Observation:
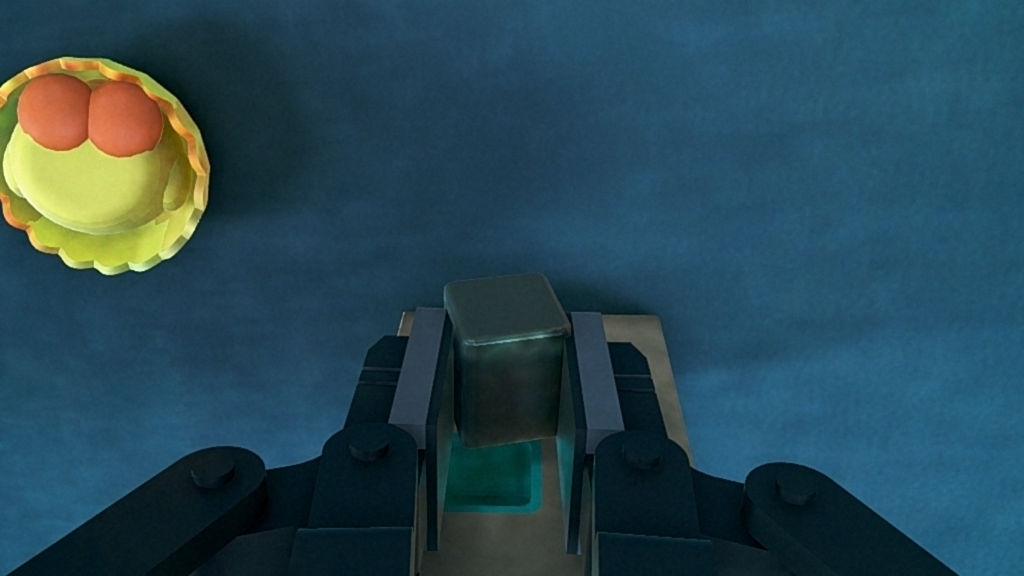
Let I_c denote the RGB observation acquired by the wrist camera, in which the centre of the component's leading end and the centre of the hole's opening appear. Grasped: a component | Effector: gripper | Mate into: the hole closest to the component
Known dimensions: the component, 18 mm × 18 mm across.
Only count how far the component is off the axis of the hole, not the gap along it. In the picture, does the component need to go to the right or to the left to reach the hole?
It needs to go to the left.
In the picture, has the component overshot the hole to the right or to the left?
It has overshot to the right.
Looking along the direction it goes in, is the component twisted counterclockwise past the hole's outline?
Yes.
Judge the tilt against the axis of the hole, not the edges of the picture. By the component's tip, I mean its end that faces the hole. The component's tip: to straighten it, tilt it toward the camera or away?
Toward, by 6°.
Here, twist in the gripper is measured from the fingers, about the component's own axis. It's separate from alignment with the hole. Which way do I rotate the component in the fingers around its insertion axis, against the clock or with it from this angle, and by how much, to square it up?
With the clock, 15°
